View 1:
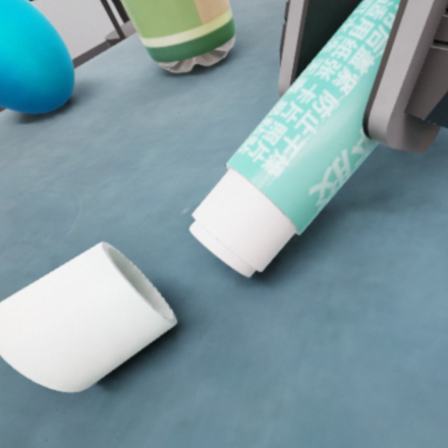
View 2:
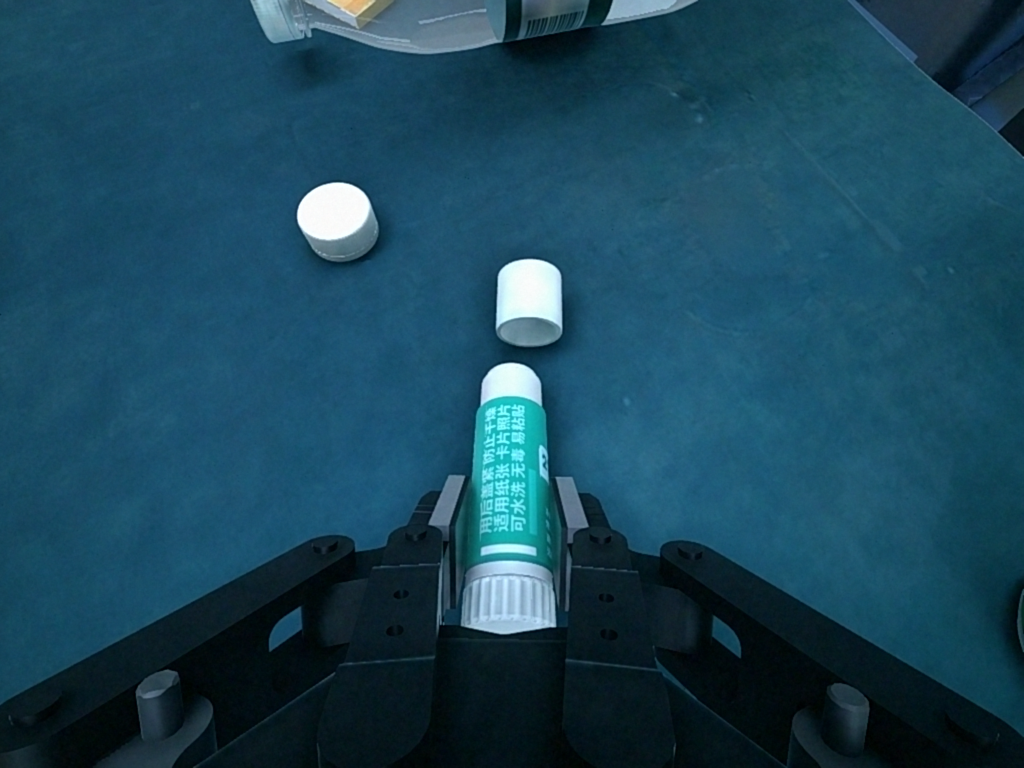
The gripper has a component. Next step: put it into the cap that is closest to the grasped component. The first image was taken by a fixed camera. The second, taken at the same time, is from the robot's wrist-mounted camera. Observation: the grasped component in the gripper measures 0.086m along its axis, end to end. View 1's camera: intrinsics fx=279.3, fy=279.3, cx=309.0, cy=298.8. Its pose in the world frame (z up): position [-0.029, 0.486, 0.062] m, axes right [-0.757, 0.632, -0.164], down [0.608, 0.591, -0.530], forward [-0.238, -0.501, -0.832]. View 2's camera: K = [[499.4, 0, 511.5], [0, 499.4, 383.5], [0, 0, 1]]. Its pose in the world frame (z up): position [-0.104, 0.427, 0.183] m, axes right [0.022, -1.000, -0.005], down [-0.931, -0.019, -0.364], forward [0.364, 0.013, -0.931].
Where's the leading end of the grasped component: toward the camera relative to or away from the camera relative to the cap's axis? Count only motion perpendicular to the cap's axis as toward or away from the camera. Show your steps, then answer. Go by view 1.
View 1: leading end at (220, 253), cap at (143, 284)
View 2: leading end at (511, 380), cap at (529, 332)
Let g be the gap along the axis, d the offset away from view 1's camera, and s the offset downward in view 1
s ≈ 4.2 mm
In view 1 it looks 18.4 mm out along the axis: 0.99 g + 0.15 d = 18.4
In view 2 it looks -6.2 mm across the axis (right is positive): 0.76 d - 0.65 s = -6.2
Solving: g = 19.3 mm, d = -4.6 mm
Final answer: Toward
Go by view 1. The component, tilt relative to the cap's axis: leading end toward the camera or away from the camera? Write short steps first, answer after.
If it were straight, the component would be seen about 95° from end-on
It's seen about 83° from end-on
Its tail end leans 95 - 83 = 12° toward the camera, so its leading end points away from the camera
Final answer: Away
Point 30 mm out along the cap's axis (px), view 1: (241, 219)
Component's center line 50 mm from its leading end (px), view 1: (350, 100)
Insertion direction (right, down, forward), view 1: [-0.76, 0.61, -0.24]
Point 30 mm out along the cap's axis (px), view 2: (528, 407)
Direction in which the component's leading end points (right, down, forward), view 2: [0.01, -0.76, 0.65]
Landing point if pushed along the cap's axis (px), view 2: (512, 332)
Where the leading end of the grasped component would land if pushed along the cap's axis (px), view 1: (152, 300)
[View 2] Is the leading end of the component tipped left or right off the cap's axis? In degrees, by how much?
Left, 1 degree
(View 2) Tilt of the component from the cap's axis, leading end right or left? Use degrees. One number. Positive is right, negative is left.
-1
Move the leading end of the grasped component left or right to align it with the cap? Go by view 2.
Right
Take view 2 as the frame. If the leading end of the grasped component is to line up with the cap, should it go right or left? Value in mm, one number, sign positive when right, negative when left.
+6.2
